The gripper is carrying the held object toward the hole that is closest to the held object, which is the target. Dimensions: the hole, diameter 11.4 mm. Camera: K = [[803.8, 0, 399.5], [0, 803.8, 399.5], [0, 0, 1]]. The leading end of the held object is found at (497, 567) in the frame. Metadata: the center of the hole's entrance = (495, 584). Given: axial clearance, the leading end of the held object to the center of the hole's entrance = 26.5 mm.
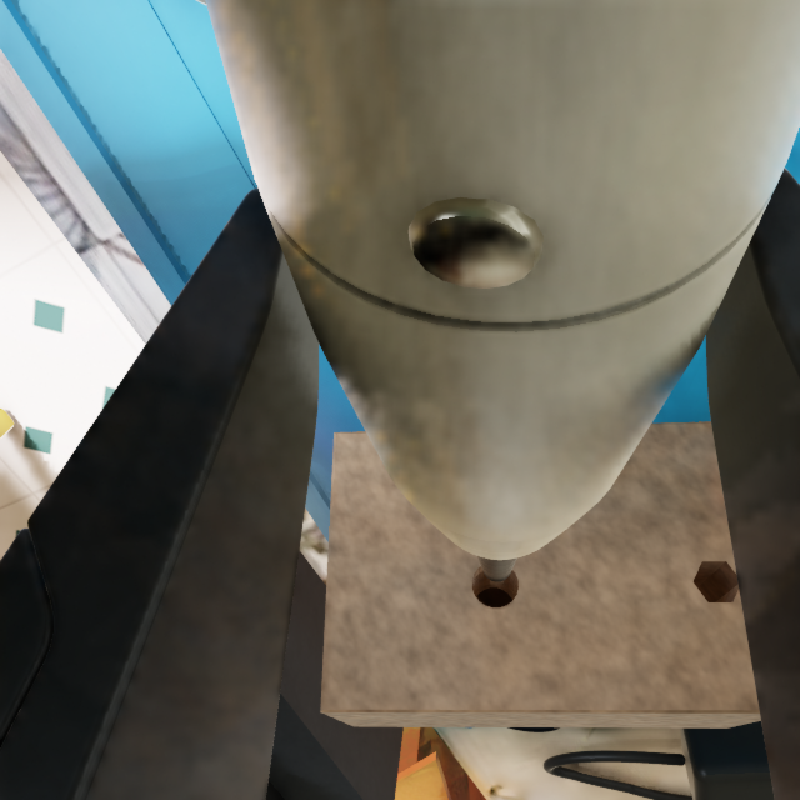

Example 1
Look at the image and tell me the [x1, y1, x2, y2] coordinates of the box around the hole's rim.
[472, 561, 518, 607]
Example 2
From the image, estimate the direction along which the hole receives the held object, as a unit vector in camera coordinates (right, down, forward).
[0.09, 0.43, 0.90]
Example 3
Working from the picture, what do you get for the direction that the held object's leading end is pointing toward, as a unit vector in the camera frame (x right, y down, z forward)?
[0.10, 0.42, 0.90]
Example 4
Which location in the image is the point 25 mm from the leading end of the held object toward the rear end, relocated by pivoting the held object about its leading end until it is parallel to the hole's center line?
(498, 535)
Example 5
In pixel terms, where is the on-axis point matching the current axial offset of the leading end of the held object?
(496, 557)
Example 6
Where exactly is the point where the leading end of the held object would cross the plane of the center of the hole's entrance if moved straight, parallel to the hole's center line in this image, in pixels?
(495, 593)
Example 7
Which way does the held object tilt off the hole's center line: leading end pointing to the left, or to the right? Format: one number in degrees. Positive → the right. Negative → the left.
0
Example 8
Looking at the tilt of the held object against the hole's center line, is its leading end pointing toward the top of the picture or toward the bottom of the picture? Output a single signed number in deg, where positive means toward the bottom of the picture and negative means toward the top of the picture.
0
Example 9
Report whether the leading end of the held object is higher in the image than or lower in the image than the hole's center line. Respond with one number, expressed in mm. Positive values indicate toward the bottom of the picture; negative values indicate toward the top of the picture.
2.2
